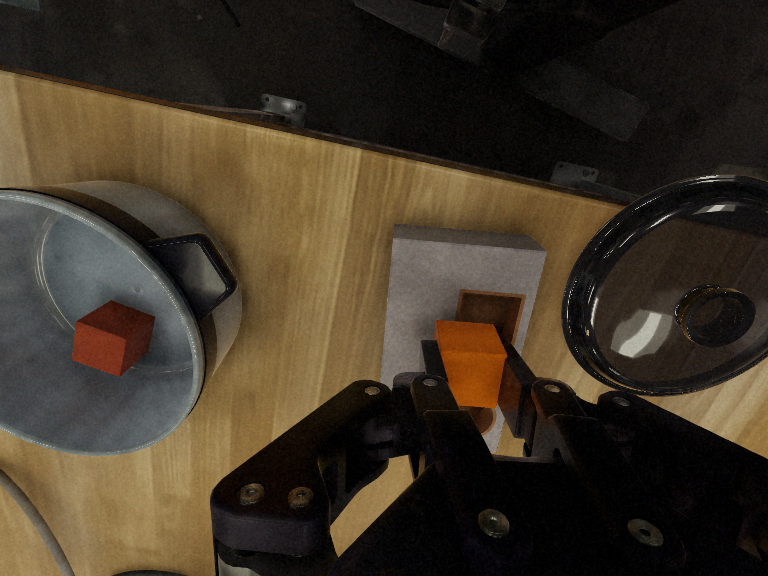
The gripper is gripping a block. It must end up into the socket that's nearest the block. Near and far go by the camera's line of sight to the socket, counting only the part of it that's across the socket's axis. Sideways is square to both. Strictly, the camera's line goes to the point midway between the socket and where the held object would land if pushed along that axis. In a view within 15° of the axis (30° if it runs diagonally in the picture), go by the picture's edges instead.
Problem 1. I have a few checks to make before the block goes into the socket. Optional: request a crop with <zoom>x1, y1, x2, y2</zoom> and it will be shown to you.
<zoom>320, 230, 540, 450</zoom>
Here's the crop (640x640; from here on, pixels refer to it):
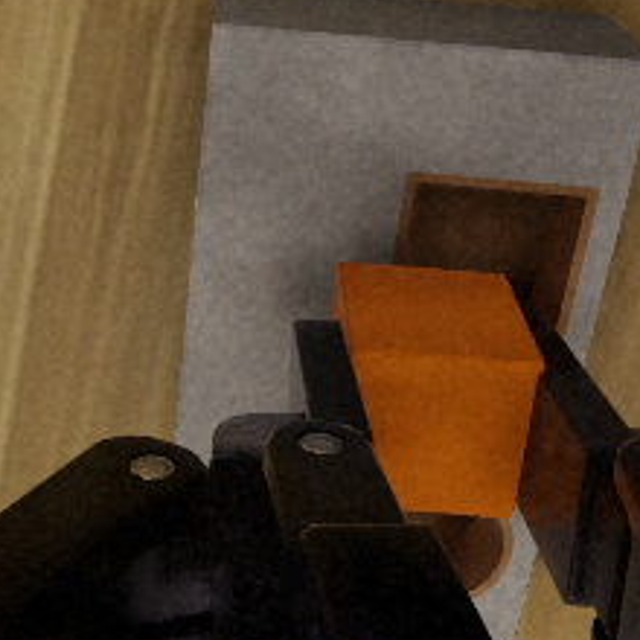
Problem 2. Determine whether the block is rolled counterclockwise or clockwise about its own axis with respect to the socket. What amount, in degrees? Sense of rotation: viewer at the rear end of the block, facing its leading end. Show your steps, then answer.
Across its leading end, its midline runs from (328, 333) to (491, 345)
Matched to the socket, that would run from (328, 331) to (491, 346)
So it's rolled about 1° counterclockwise
Answer: counterclockwise, 1°
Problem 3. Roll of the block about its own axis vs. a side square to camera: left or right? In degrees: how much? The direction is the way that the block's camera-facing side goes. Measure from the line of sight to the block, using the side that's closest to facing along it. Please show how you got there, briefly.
Across its leading end, its midline runs from (328, 333) to (491, 345)
Square to the camera, that would run from (330, 357) to (491, 320)
So it's rolled about 20° right
Answer: right, 20°
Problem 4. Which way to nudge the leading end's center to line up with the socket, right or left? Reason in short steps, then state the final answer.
Leading end at (409, 339), socket at (486, 266)
Gap along the axis ≈ 9.7 mm
Pushed straight in, it lands at (401, 308)
Its miss has a component of 93.8 px left
Scale that way ≈ 6.15 px/mm
Offset = 93.8 / 6.15 = 15.3 mm
Answer: right
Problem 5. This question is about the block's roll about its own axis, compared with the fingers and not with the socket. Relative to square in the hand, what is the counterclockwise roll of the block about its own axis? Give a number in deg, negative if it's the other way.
-2
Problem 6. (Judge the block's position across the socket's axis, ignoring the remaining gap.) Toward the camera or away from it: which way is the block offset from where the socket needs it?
Away
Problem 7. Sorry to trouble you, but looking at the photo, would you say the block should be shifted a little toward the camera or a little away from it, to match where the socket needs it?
toward
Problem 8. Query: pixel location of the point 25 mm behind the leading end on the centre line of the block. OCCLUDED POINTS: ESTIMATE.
(434, 433)
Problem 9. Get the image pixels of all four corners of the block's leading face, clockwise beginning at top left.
(337, 259), (505, 272), (478, 414), (319, 402)
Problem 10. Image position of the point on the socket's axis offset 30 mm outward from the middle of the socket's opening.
(529, 366)
